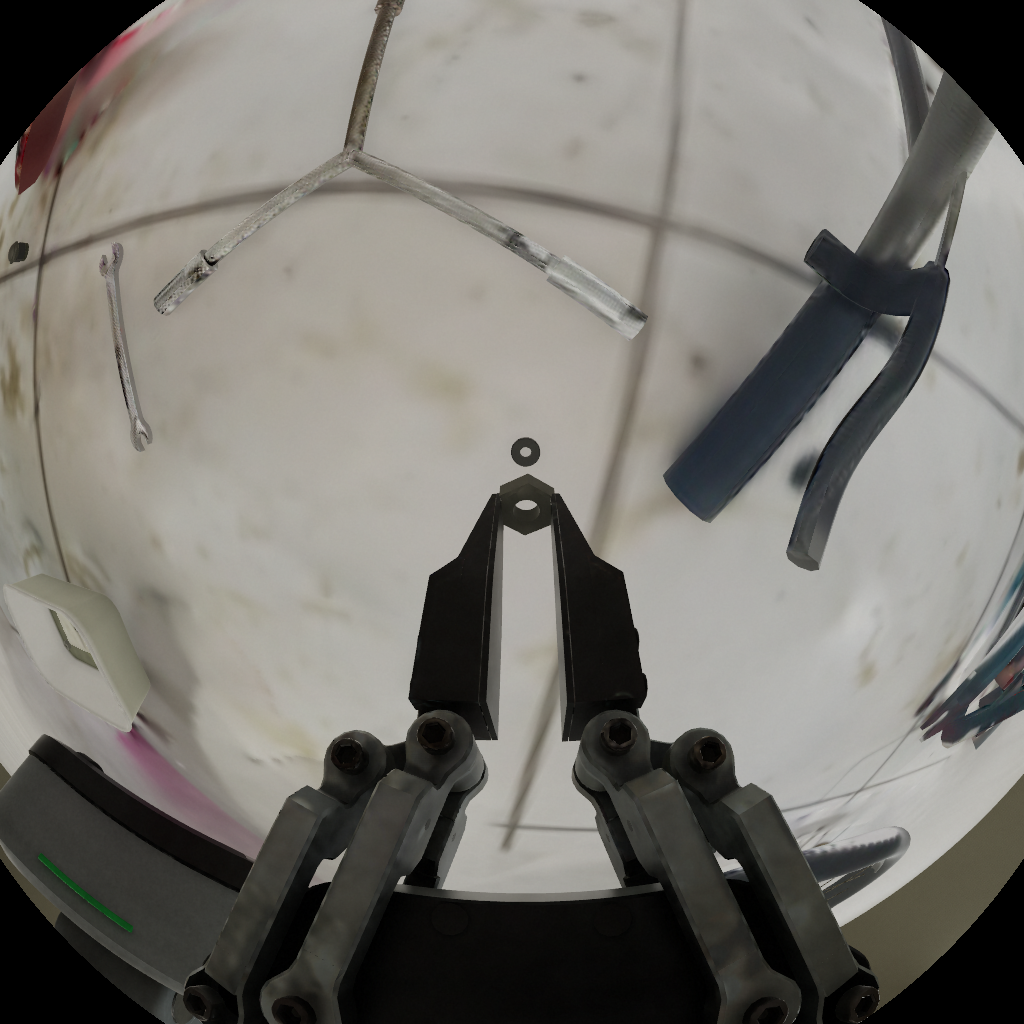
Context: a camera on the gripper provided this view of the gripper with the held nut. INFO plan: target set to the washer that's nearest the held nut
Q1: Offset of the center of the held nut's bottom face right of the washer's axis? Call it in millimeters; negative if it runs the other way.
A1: 0
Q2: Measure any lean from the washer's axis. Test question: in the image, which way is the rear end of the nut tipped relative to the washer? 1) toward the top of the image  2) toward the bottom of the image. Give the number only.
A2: 2
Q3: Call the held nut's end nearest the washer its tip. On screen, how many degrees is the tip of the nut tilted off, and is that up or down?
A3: 14°, up
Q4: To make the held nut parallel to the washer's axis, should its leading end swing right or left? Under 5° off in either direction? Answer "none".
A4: none
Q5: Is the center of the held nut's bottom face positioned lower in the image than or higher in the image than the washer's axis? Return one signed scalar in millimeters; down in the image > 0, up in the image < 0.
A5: -5
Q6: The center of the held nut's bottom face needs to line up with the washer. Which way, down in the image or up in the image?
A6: down
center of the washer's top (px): (525,452)
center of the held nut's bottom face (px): (526,498)
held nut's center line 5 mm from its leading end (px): (526,509)
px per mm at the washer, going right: 2.3
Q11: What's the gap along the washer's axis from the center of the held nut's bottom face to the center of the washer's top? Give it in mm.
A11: Unclear when looking along the axis: about 73 to 92 mm. A side view would help.
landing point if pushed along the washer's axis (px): (524,442)
